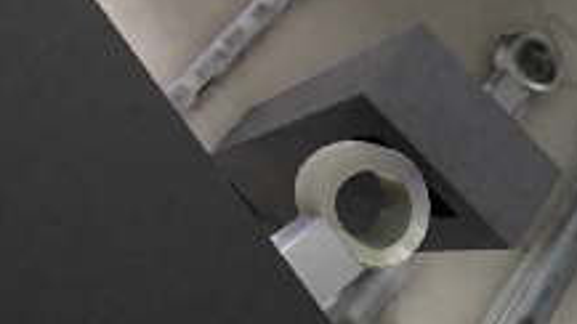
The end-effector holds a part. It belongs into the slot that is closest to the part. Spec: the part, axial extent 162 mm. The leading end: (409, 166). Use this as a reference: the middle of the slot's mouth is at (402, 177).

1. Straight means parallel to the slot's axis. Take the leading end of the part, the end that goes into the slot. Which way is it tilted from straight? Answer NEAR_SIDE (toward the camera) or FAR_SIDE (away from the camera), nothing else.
NEAR_SIDE

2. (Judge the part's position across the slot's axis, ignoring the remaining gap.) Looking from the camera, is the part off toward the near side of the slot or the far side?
Near side

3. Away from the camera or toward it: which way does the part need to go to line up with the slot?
away

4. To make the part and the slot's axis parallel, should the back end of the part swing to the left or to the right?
right

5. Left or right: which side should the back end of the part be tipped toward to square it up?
Right

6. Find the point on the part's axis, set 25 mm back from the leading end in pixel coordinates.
(307, 249)

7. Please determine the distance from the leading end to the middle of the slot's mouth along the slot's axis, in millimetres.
7 mm

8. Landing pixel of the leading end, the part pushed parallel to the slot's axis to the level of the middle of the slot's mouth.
(427, 141)
